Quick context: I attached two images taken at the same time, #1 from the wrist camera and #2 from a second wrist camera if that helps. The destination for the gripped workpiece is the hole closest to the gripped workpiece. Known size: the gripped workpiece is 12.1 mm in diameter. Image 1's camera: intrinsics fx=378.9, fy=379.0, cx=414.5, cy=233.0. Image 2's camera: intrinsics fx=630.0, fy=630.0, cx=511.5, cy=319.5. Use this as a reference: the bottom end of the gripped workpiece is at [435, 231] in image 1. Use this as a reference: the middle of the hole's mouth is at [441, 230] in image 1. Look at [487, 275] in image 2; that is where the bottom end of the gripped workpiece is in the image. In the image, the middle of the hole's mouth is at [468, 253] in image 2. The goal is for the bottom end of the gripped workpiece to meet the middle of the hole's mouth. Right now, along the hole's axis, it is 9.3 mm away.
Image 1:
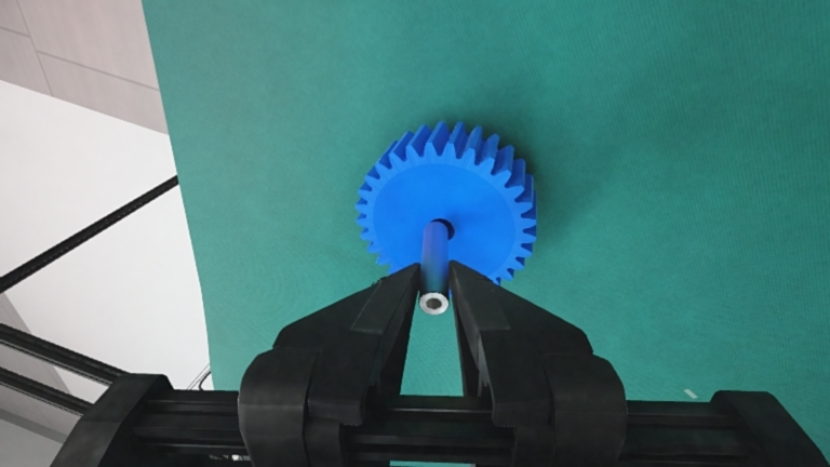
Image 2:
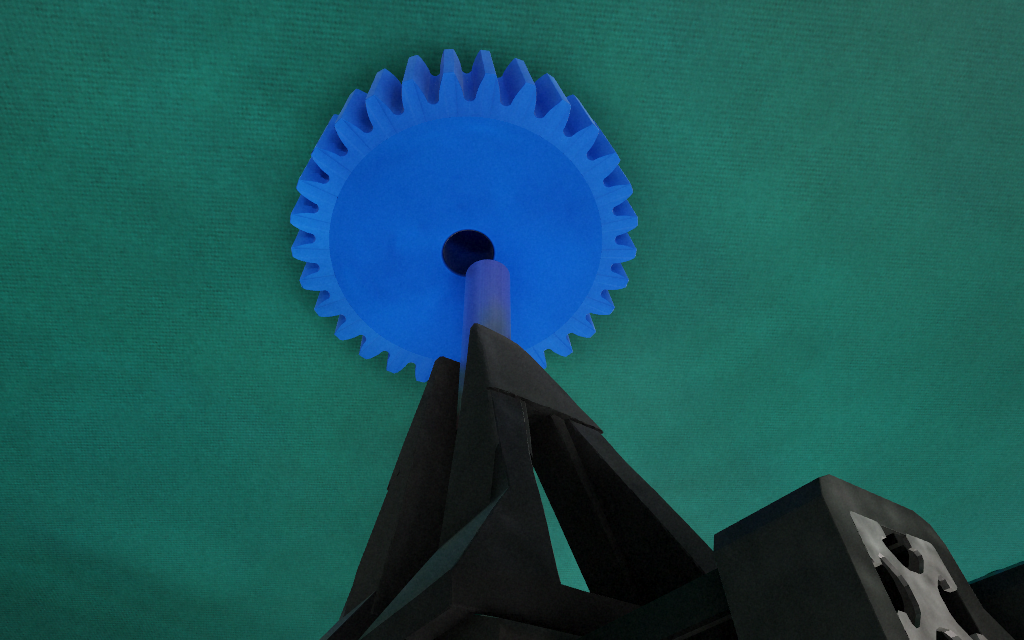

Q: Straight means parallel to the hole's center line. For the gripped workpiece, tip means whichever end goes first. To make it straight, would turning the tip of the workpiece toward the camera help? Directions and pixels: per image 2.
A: No

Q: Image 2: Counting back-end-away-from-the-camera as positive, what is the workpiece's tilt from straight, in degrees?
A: 10.4 degrees

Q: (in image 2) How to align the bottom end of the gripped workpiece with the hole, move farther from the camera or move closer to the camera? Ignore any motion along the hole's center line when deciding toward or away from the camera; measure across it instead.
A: Closer

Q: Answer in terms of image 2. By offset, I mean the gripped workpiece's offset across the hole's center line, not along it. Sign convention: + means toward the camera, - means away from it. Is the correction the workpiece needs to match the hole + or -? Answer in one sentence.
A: The correction is +.

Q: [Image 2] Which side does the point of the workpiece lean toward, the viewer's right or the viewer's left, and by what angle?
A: The viewer's right, 4.3°

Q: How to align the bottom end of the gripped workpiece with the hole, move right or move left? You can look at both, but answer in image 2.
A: Left

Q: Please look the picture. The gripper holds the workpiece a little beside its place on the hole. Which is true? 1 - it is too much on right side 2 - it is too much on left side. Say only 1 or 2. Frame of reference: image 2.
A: 1
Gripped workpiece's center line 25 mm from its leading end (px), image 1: [435, 260]
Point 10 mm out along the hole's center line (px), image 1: [437, 241]
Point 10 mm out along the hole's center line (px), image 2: [469, 270]
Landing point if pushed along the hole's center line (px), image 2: [486, 260]
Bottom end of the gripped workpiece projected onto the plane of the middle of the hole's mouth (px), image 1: [439, 221]
